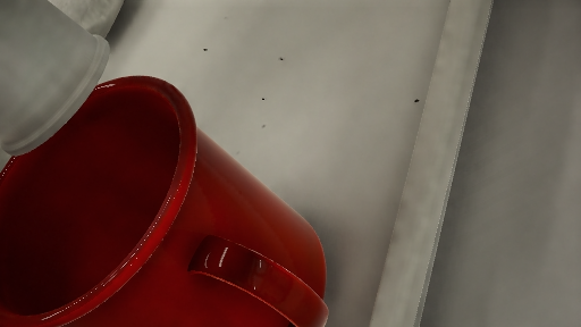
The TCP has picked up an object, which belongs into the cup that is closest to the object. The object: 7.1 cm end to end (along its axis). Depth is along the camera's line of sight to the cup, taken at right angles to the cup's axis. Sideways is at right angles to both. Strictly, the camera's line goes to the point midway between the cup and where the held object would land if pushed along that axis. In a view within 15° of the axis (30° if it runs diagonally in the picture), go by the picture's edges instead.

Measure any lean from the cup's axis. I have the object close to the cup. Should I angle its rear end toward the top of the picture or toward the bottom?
Bottom
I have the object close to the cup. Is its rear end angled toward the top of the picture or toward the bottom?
Top
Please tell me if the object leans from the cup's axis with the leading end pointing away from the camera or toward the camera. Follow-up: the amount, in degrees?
Toward, 14.3°
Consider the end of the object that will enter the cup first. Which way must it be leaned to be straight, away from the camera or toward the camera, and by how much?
Away from the camera, 14.3°
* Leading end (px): (58, 97)
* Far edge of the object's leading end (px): (39, 85)
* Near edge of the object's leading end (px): (77, 111)
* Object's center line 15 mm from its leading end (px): (21, 66)
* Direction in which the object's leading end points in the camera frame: [0.68, 0.62, 0.40]
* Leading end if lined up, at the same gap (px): (17, 152)
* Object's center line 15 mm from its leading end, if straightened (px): (24, 70)
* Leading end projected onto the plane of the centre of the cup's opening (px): (114, 144)
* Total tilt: 14.3°
